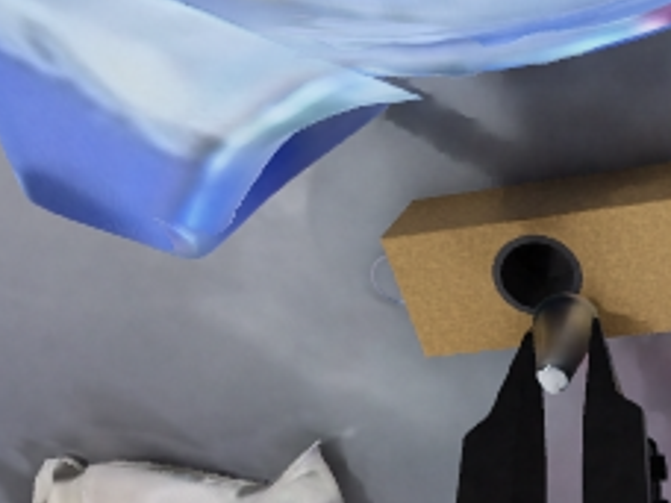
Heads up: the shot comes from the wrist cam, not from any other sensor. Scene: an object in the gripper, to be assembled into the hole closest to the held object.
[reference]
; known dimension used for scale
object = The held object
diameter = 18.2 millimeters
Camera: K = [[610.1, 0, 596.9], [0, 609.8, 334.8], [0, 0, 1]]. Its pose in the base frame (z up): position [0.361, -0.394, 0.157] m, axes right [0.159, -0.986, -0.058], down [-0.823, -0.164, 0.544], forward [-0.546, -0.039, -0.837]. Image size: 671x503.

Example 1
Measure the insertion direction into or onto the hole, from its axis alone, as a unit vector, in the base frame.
[0.00, 0.00, -1.00]
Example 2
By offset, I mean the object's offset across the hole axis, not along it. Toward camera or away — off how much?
10.2 mm away from the camera.
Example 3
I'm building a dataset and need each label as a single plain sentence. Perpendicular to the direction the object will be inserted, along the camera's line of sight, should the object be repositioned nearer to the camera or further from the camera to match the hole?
It should be repositioned nearer to the camera.
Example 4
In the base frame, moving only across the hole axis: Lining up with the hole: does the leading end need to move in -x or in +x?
+x
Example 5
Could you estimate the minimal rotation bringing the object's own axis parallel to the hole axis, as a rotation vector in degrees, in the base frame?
[1, -5, 0]
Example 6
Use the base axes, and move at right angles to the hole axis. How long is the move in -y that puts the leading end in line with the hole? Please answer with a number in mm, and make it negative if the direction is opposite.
-9.5
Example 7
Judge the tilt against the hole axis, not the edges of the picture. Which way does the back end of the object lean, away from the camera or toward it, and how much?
Toward the camera, 4.7 degrees.
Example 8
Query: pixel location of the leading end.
[566, 322]
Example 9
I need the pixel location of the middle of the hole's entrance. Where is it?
[537, 276]
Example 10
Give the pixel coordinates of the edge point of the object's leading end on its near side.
[574, 293]
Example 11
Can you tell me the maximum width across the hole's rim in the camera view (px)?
75 px
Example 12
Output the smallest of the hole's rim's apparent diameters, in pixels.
65 px
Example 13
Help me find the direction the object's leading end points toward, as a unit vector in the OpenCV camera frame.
[0.07, -0.47, 0.88]
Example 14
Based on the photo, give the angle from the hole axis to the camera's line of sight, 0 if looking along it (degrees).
28.9 degrees
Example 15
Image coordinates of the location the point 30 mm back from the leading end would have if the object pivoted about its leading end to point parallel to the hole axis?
[553, 392]
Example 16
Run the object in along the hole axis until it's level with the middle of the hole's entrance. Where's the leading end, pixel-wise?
[567, 318]
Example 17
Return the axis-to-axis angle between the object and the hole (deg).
5.0 degrees
